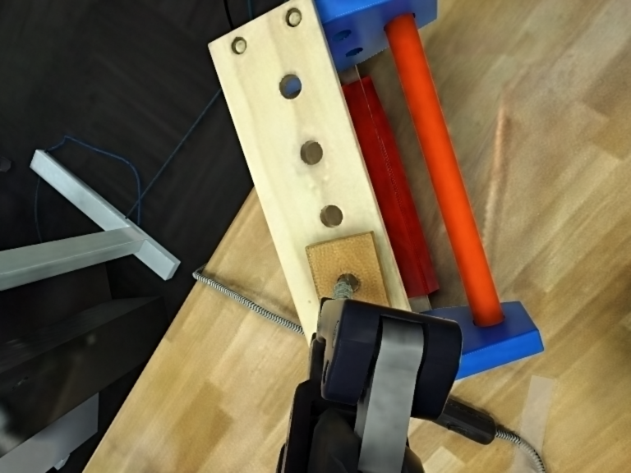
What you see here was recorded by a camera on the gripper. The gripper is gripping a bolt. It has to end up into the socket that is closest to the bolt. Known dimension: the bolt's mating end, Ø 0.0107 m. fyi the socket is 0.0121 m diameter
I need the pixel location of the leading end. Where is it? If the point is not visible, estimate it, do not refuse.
(343, 283)
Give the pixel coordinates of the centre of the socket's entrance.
(347, 283)
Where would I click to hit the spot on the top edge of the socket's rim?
(347, 273)
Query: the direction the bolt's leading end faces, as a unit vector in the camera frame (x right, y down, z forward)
[0.13, -0.39, 0.91]
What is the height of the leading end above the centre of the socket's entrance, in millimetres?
2 mm
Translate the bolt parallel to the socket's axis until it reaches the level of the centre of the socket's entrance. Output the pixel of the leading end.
(344, 282)
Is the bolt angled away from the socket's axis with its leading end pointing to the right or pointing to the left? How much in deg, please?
left, 9°
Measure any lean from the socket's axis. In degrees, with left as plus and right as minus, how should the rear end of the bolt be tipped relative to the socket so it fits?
+9°
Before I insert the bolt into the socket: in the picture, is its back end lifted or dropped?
Dropped
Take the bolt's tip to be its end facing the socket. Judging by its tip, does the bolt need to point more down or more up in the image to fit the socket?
down
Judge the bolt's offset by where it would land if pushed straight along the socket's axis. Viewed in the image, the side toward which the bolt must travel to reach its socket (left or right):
Right
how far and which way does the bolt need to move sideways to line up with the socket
2 mm right
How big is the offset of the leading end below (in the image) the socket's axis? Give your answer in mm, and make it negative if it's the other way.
-1
